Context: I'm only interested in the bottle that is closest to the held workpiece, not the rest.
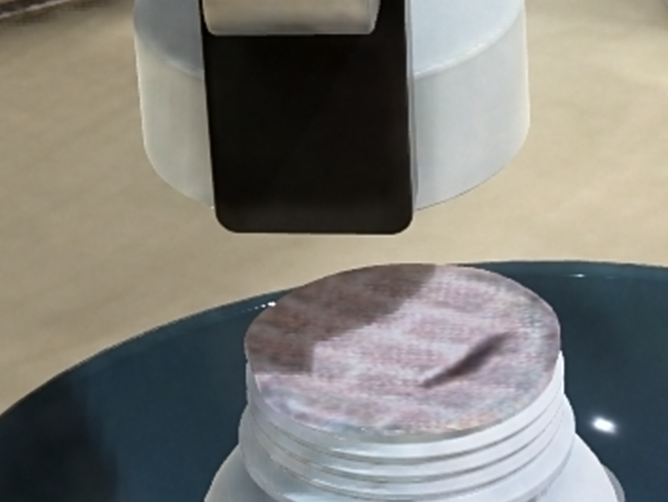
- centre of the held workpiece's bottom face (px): [336, 127]
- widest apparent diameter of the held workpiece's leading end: 385 px
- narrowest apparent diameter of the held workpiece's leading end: 185 px
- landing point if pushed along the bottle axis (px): [343, 272]
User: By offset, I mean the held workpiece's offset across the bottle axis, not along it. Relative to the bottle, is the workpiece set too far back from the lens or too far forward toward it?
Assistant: Too far back from the lens, 16 mm.
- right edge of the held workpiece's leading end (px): [529, 116]
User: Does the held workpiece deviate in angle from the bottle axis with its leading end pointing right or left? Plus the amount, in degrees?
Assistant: right, 1 deg
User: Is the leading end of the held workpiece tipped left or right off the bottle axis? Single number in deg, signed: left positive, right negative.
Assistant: -1
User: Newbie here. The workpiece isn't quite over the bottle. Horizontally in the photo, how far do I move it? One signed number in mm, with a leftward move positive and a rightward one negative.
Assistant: -6 mm
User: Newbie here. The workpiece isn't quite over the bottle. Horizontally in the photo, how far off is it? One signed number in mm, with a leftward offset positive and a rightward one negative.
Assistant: +6 mm
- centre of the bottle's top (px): [401, 342]
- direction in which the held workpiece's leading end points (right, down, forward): [0.05, 0.81, 0.59]
